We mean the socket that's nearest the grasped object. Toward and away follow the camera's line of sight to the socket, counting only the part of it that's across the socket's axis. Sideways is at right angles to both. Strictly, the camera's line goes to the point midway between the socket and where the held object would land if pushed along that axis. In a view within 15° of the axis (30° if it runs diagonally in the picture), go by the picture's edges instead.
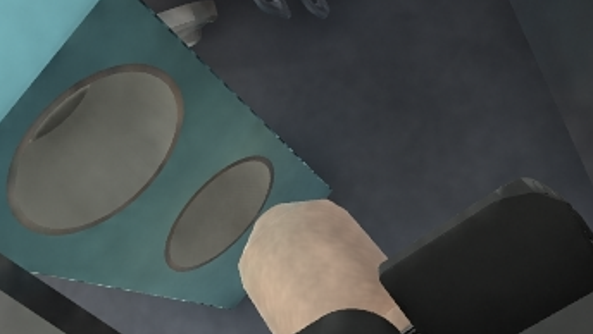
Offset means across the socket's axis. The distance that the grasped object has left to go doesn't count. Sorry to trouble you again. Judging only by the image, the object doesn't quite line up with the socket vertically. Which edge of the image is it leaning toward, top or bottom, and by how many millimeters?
Top, 7.8 mm

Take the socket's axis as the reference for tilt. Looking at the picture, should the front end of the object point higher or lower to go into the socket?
lower

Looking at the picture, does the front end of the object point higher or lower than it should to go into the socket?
higher
